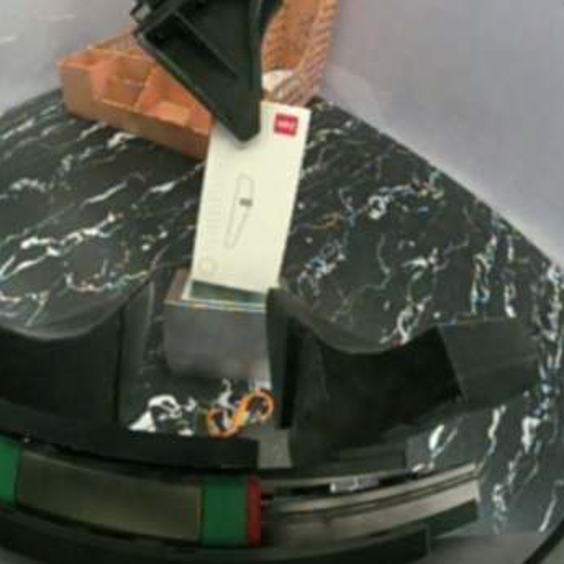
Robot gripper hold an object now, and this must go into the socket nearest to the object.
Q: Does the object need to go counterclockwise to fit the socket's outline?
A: Yes

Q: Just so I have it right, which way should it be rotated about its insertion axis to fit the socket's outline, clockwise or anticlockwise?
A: Anticlockwise

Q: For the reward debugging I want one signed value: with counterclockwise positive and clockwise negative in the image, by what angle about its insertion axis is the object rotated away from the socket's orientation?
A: -8°

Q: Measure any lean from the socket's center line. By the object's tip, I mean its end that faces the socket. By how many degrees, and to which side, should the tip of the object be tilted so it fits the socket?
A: 3° to the right

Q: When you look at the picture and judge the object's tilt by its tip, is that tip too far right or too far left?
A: The tip is too far left.

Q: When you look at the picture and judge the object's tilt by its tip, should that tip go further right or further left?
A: The tip should go further right.
